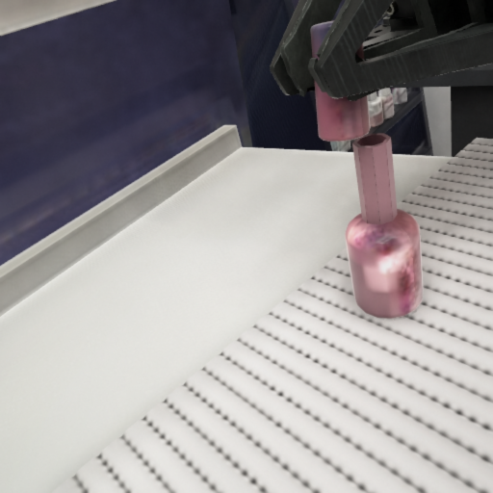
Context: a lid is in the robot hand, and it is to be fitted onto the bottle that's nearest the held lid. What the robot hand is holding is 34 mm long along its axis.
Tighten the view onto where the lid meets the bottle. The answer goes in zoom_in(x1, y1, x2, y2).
zoom_in(250, 50, 390, 190)
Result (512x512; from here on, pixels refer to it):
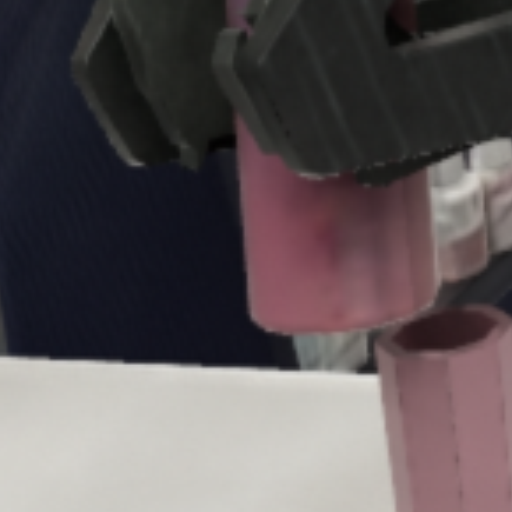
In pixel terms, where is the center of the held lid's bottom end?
(345, 311)
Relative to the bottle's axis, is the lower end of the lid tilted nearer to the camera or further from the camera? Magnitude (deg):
Nearer, 7 deg
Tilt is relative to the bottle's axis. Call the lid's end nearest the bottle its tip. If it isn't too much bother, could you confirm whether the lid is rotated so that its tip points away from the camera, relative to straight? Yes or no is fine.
No
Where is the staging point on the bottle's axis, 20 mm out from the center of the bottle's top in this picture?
(420, 109)
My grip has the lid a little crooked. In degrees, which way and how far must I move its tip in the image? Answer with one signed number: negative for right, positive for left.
-3°
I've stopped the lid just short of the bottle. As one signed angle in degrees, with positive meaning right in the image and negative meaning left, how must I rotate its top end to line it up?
-3°
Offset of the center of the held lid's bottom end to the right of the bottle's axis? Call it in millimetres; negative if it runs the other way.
-8.3
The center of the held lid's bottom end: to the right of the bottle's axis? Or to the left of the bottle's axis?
Left
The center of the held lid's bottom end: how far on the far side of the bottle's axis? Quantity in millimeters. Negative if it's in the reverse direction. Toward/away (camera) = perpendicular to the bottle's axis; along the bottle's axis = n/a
-5.4
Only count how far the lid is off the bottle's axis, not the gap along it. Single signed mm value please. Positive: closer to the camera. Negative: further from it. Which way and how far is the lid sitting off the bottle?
5.4
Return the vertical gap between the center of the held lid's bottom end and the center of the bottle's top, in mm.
5.5 mm
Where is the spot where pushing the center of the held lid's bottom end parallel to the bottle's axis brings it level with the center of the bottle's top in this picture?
(353, 369)
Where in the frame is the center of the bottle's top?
(443, 331)
